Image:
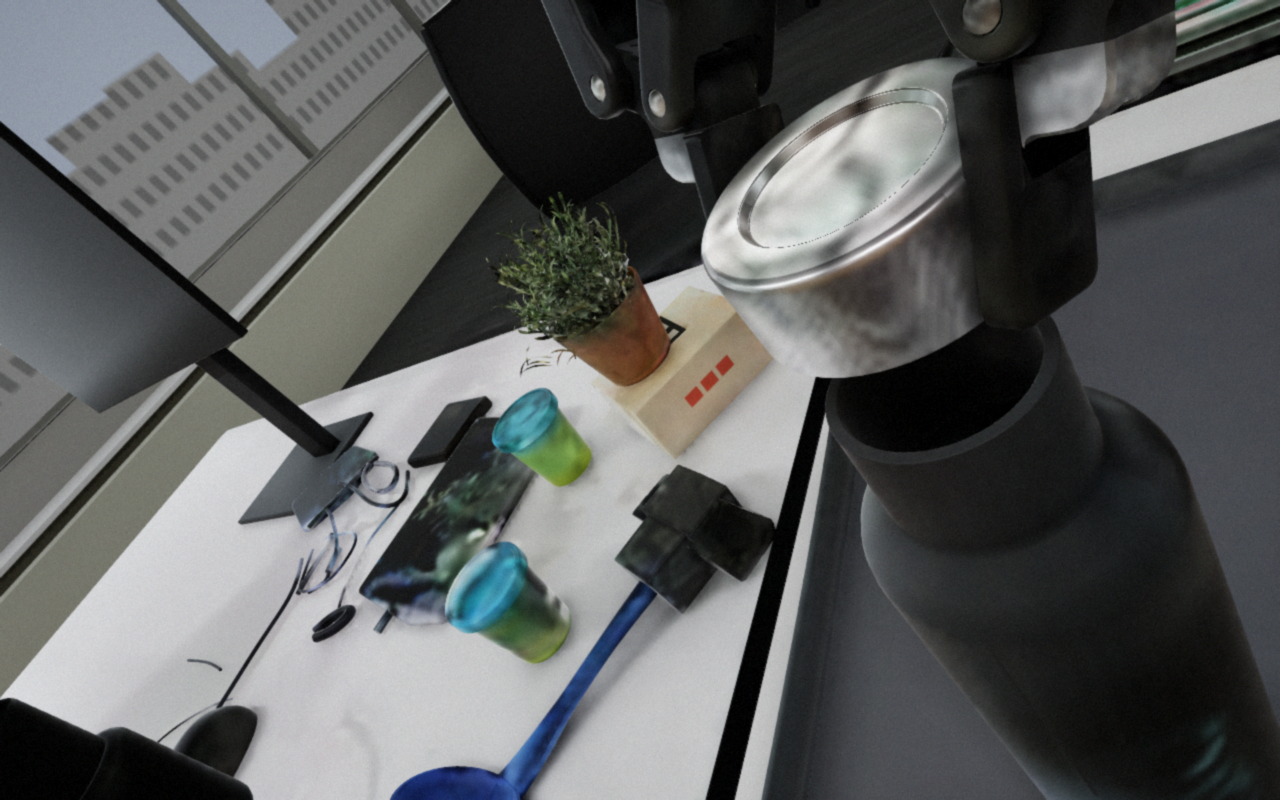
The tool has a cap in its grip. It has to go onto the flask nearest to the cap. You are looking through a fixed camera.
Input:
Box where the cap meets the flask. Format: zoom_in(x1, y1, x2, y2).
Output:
zoom_in(600, 0, 1210, 610)
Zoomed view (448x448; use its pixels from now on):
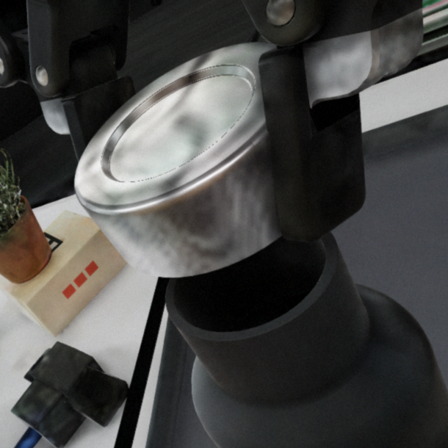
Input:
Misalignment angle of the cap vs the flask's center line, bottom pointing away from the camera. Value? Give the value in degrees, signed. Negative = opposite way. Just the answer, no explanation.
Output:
+2
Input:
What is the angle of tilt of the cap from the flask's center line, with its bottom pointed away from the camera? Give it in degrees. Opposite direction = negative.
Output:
+2
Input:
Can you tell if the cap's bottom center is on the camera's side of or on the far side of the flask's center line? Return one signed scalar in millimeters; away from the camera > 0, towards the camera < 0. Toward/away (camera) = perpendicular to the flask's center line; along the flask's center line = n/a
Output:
-0.5
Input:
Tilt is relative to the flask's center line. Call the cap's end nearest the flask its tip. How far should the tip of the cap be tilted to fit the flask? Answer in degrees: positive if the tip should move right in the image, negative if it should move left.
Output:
-2°
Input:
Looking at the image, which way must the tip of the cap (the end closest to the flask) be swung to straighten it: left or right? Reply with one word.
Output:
left
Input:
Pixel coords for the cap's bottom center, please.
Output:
(215, 193)
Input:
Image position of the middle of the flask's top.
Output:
(243, 272)
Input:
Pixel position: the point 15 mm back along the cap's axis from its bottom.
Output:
(188, 149)
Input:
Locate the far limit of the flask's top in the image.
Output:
(220, 227)
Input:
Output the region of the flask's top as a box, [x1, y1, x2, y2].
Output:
[165, 212, 339, 340]
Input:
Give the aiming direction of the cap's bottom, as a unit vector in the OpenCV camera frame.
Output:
[0.60, 0.61, 0.52]
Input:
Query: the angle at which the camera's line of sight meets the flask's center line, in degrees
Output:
50
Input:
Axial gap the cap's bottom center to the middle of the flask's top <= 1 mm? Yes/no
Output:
no
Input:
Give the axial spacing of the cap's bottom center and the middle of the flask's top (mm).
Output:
28.1
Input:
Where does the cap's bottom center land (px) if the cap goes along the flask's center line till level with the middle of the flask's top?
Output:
(255, 267)
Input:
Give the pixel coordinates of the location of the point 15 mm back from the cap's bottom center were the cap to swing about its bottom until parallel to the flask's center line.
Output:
(189, 146)
